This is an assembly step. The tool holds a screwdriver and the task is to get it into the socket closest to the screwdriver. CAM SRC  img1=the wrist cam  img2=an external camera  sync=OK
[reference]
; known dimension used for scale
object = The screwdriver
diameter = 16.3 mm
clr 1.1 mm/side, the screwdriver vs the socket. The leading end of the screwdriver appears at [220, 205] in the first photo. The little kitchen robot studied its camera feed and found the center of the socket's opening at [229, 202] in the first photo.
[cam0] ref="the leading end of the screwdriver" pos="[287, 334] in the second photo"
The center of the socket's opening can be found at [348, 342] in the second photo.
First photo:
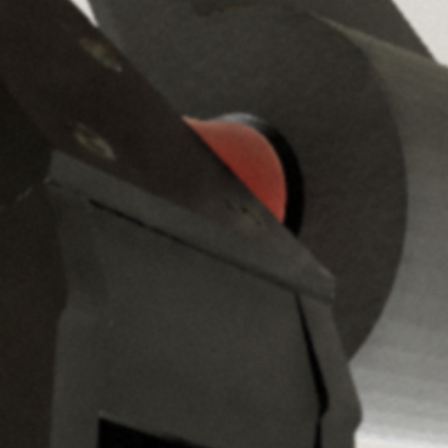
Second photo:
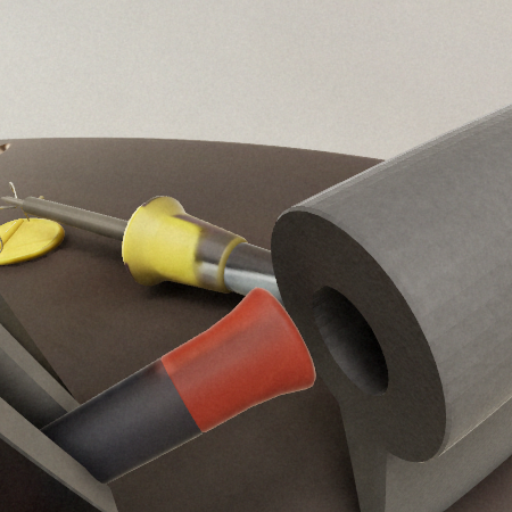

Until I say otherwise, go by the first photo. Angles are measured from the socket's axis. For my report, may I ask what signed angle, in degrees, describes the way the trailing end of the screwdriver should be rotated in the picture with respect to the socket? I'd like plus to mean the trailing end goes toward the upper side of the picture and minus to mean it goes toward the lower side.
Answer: -5.2°
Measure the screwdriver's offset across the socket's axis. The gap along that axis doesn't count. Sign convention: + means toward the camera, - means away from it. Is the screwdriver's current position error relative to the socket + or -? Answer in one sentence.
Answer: The error is +.
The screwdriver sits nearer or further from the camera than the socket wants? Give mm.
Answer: Nearer, 5.5 mm.
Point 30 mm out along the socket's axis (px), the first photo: [20, 148]
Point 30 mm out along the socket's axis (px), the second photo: [172, 446]
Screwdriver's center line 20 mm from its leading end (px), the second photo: [166, 404]
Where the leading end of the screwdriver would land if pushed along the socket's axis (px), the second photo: [330, 309]
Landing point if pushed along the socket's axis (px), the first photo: [270, 218]
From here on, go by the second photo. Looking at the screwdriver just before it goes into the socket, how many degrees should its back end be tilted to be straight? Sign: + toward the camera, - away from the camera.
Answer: +5.2°
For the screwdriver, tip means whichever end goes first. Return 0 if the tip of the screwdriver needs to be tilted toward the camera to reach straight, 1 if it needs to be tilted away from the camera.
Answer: 1
